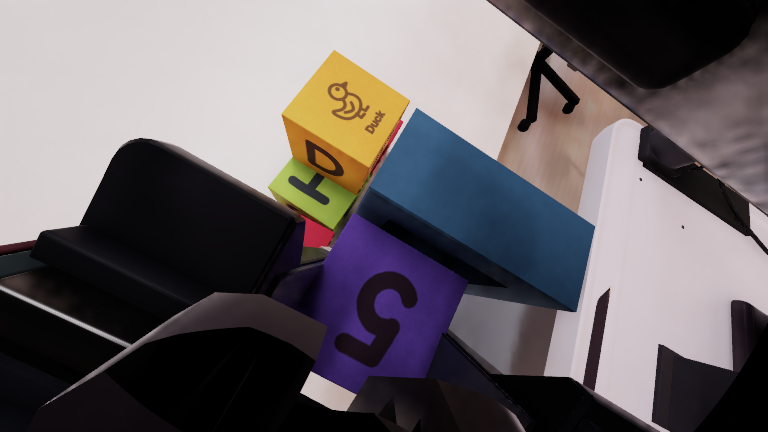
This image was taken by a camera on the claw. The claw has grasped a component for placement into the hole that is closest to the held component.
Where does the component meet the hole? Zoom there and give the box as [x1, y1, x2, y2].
[210, 82, 560, 432]
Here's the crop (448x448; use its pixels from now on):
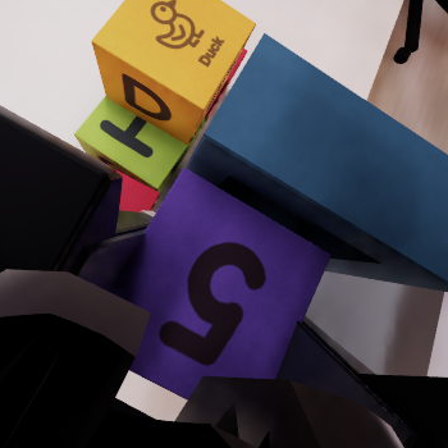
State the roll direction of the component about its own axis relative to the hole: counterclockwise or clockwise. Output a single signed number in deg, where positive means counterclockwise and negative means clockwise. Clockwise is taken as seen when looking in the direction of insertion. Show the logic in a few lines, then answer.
Across its leading end, its midline runs from [178, 178] to [294, 247]
Matched to the hole, that would run from [178, 178] to [294, 247]
So it's rolled about 0°
Final answer: 0
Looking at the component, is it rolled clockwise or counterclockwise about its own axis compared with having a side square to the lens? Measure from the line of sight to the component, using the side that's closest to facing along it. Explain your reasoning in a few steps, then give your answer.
Across its leading end, its midline runs from [178, 178] to [294, 247]
Square to the camera, that would run from [178, 180] to [300, 247]
So it's rolled about 12° clockwise
Final answer: clockwise
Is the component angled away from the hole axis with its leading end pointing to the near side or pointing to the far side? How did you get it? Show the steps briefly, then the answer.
Leading end at [237, 213]
50 mm back along its center line: [165, 348]
If it were straight, that would be at [166, 353]
The difference has a component of 3.2 px to the far side
At about 0.86 px/mm, that's 3.2 / 0.86 = 3.7 mm
Its rear end leans asin(3.7 / 50) = 4° that way, so its leading end points to the near side
Final answer: near side
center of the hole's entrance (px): [273, 224]
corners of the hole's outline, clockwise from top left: [199, 198], [232, 174], [382, 263], [297, 255]
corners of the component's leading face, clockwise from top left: [183, 166], [332, 254], [270, 242], [174, 185]
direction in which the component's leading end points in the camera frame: [0.48, -0.85, 0.23]
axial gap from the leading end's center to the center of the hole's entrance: 2.3 mm
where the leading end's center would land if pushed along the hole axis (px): [240, 208]
